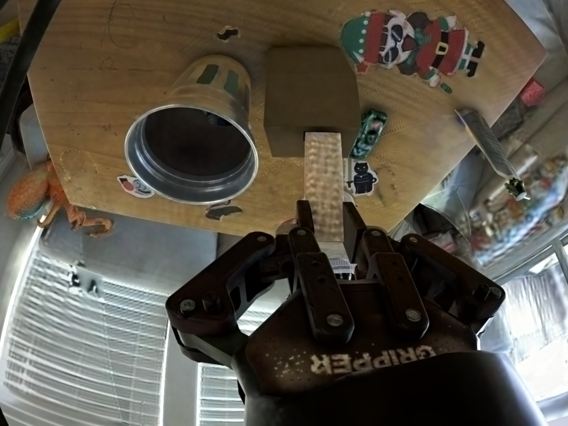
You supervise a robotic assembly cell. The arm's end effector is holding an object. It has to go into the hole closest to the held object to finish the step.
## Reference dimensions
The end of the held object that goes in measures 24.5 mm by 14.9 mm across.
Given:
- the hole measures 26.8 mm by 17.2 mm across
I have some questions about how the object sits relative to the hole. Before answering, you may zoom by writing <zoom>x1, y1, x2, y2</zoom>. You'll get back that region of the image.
<zoom>230, 70, 420, 260</zoom>
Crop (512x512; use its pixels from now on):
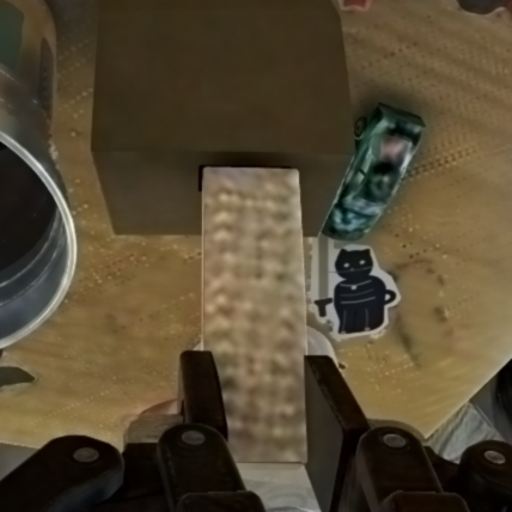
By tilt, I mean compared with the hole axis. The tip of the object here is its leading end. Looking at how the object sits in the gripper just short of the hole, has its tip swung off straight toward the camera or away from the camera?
Its tip has swung 4° away from the camera.
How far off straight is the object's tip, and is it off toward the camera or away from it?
4°, away from the camera
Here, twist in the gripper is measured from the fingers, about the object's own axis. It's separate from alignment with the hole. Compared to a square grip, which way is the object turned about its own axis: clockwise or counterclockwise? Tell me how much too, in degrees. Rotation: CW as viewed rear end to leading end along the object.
counterclockwise, 5°
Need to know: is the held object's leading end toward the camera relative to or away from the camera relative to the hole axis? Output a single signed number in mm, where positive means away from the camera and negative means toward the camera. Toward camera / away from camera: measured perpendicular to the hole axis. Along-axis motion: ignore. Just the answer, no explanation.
-7
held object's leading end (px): (248, 180)
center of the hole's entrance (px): (247, 179)
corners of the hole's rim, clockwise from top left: (198, 164), (300, 166), (292, 193), (198, 191)
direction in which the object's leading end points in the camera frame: [0.03, -0.97, 0.23]
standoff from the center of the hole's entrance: 4 mm
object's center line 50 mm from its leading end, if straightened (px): (252, 367)
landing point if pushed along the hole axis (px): (248, 168)
